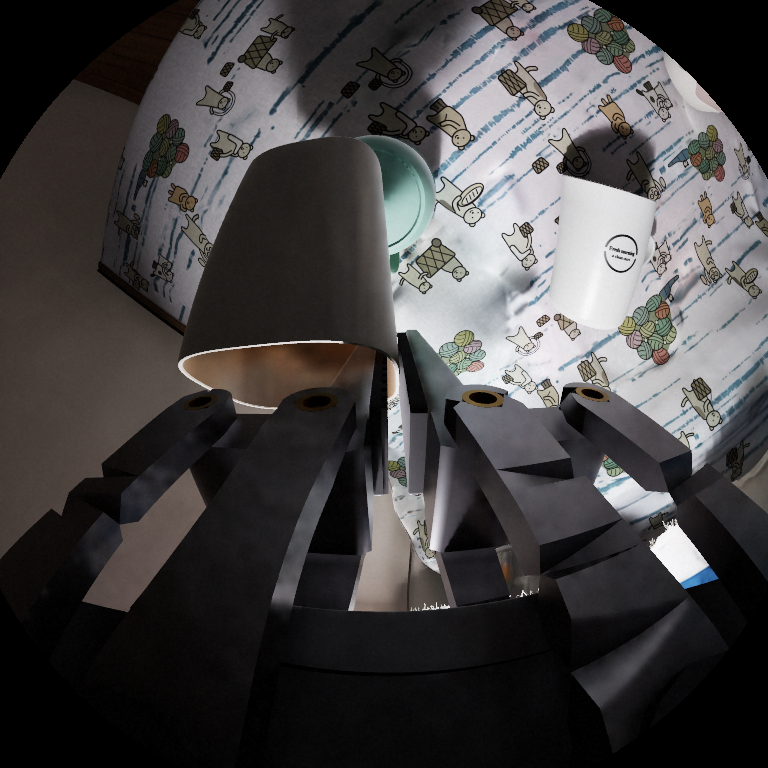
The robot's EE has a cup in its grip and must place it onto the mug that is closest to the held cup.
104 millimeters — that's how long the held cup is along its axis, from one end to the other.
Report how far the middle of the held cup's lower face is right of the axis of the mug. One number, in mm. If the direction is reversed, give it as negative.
-23

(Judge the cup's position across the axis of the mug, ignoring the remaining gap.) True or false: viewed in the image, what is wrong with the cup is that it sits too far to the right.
False

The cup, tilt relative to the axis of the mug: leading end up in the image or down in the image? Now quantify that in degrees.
31° up

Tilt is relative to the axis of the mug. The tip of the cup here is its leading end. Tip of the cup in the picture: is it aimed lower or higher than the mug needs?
higher

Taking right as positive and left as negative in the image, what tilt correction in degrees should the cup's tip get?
7°

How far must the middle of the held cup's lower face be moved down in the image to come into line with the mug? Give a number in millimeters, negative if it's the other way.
9

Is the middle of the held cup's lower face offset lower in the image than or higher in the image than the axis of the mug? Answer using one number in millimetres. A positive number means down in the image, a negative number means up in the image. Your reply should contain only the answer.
-9

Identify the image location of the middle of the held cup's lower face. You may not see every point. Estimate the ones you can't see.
(318, 191)

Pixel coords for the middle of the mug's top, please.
(368, 200)

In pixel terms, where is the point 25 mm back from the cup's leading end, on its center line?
(312, 222)

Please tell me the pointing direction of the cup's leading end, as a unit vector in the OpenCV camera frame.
[-0.04, -0.96, 0.29]

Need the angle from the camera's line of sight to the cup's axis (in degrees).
37

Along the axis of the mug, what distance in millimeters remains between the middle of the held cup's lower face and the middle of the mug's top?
Can't tell exactly from nearly end-on: about 15 to 34 mm. A side view would help.

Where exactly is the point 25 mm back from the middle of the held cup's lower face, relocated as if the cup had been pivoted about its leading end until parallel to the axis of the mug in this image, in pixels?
(301, 197)

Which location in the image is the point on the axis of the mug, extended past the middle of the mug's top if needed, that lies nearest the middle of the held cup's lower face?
(362, 205)

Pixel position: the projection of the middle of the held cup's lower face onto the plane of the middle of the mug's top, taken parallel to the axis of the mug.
(329, 187)
